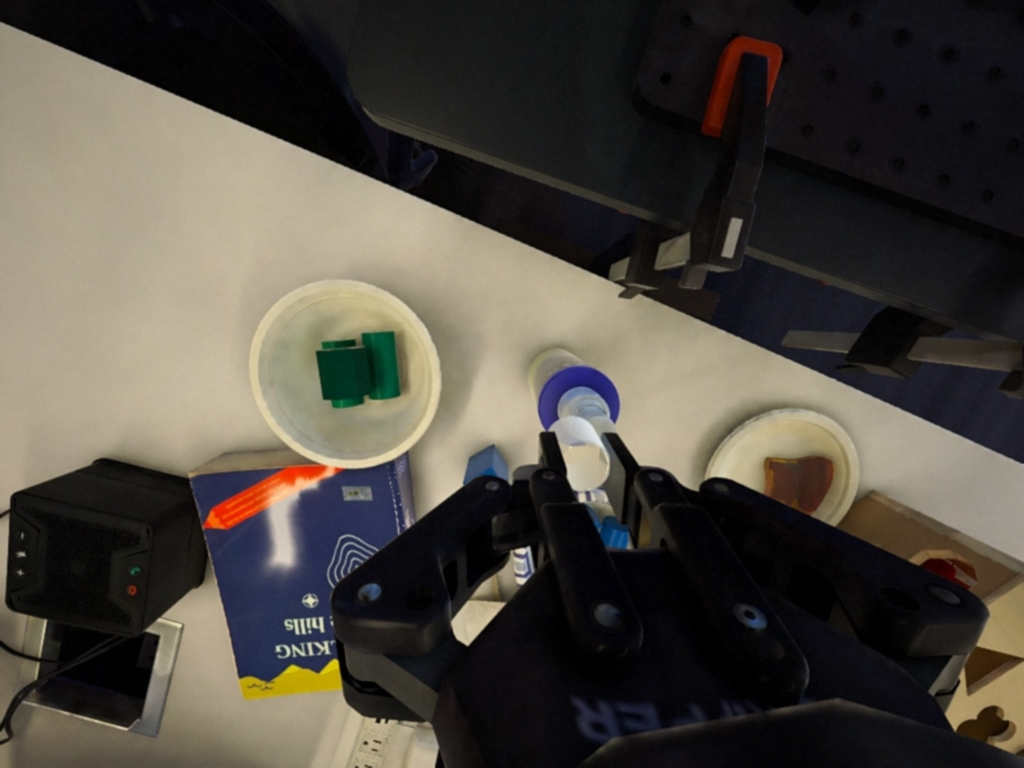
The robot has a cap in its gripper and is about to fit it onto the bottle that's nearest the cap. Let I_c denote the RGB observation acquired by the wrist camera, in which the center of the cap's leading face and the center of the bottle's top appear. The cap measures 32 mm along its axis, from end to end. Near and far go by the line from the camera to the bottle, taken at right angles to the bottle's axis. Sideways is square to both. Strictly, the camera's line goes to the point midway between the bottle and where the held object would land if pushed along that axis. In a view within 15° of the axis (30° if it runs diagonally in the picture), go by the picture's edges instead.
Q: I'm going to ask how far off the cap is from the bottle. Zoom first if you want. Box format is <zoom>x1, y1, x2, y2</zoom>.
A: <zoom>490, 350, 640, 500</zoom>
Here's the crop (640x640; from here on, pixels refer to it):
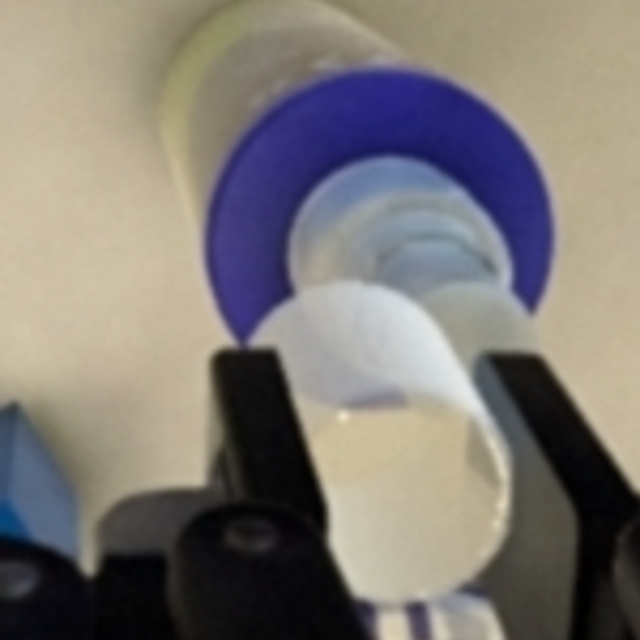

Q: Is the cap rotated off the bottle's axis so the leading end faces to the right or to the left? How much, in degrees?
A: 0.5° left
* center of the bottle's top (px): [465, 354]
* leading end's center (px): [346, 388]
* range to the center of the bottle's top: 19.4 cm
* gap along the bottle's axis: 4.7 mm
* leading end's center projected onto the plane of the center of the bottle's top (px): [339, 375]
